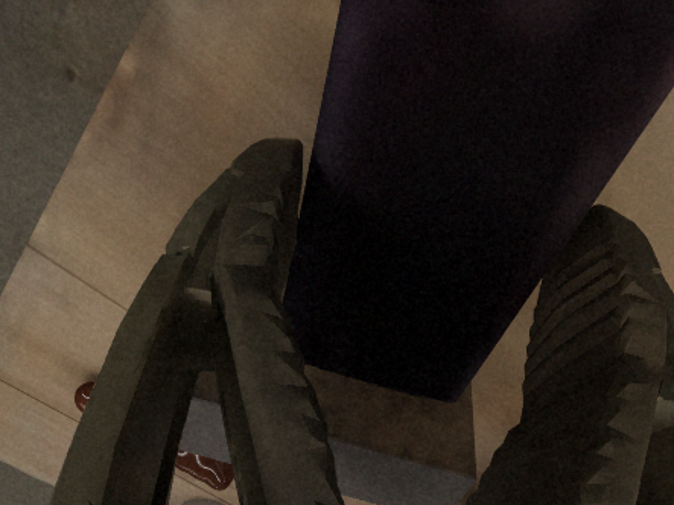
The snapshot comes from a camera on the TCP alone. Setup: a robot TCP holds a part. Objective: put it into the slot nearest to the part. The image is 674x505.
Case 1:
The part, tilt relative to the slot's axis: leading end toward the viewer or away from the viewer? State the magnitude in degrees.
away, 1°

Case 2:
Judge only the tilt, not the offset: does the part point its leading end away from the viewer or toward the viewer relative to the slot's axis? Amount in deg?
away, 1°

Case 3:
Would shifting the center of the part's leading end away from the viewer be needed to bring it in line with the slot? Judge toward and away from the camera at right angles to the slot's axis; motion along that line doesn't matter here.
yes

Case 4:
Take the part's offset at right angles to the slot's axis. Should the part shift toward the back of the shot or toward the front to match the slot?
Toward the back

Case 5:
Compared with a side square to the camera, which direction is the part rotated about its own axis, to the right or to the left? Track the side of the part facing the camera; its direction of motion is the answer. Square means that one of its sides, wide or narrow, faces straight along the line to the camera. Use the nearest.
right

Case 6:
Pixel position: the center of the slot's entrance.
(359, 356)

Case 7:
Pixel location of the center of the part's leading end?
(368, 360)

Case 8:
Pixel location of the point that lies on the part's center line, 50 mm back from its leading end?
(415, 246)

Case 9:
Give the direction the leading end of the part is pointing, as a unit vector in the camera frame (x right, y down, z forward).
[-0.24, 0.71, 0.66]

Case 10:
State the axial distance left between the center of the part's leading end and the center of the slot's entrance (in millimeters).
15.4 mm

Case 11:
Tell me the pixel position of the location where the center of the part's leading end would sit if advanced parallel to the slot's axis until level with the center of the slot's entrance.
(356, 387)
